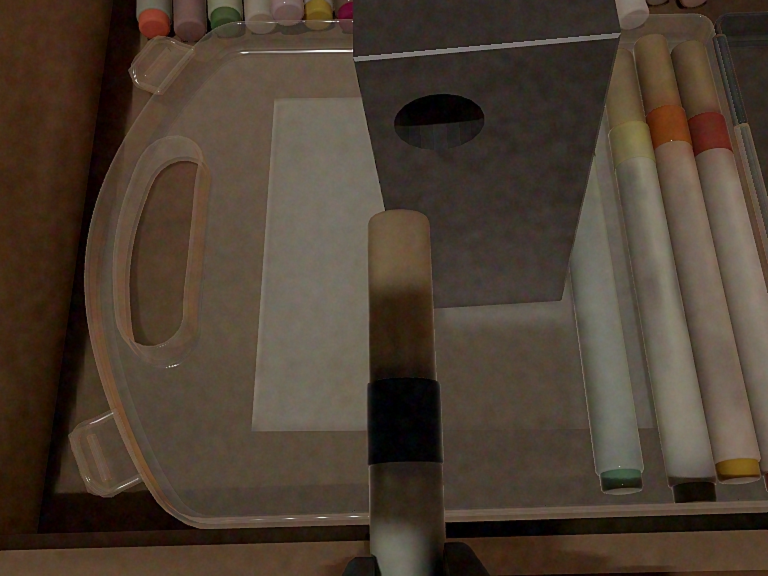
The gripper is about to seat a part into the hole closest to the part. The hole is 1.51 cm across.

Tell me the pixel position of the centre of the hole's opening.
(439, 123)

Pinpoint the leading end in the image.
(398, 219)

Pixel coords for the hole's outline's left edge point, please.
(393, 125)

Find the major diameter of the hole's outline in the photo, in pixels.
91 px

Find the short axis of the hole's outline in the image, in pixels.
55 px

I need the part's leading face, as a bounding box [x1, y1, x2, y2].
[367, 206, 429, 230]

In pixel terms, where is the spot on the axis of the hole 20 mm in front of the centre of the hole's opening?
(445, 227)

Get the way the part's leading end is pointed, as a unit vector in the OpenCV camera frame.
[-0.02, -0.95, 0.31]

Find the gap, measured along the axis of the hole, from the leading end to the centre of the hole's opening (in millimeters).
18.3 mm

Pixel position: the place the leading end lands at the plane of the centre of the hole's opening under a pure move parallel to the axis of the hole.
(395, 124)

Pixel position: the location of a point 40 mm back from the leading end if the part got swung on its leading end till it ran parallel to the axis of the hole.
(406, 473)

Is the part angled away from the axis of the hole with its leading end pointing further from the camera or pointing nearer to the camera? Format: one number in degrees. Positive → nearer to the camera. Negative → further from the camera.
+7

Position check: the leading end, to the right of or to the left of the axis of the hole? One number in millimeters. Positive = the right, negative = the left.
-7.3

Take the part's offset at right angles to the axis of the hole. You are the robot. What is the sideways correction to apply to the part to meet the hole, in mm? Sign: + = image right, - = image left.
+7.3 mm
